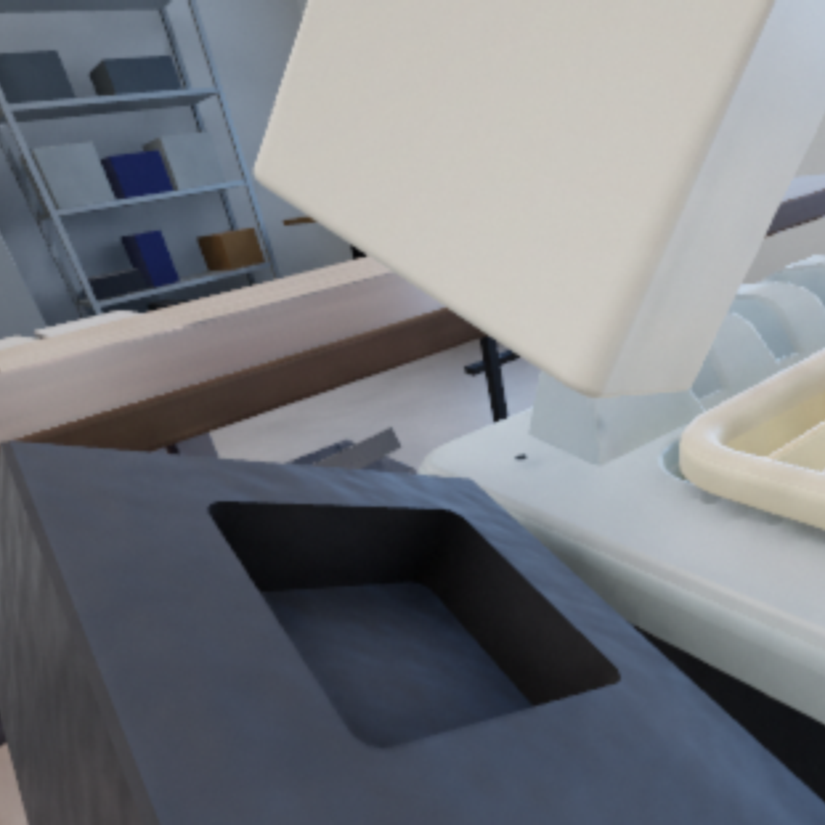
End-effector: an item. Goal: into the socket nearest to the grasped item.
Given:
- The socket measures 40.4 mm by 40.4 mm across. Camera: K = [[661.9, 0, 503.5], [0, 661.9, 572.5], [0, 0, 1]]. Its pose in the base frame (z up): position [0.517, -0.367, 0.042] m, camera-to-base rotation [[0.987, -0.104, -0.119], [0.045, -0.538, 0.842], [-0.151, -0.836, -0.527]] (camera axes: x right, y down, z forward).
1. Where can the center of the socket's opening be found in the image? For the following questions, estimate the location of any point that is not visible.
[424, 594]
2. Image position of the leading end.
[501, 306]
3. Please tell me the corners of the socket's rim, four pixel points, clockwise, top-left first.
[200, 500], [455, 509], [629, 679], [364, 755]
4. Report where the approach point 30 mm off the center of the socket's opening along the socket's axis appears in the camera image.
[526, 366]
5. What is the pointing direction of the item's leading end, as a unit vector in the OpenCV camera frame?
[-0.42, 0.78, 0.46]
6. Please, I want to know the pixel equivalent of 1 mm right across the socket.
8.1
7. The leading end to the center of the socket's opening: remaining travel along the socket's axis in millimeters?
34.2 mm
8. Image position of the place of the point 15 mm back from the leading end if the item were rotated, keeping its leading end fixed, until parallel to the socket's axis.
[569, 143]
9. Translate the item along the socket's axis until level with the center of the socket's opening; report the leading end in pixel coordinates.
[388, 579]
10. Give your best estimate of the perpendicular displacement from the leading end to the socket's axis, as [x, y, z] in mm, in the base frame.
[3.9, -0.2, -2.5]
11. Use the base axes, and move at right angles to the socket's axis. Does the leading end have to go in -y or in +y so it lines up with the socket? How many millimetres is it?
0.2 mm -y
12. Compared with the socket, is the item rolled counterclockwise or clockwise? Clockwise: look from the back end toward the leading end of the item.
counterclockwise
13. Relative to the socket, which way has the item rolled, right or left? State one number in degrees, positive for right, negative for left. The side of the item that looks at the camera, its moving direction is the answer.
+20.5
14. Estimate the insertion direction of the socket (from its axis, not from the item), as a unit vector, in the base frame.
[-0.54, -0.08, -0.84]
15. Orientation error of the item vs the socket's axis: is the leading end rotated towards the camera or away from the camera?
away
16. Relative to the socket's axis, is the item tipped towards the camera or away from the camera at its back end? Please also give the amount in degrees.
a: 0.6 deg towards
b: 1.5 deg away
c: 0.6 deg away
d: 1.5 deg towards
d
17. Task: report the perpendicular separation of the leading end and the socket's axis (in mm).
4.7
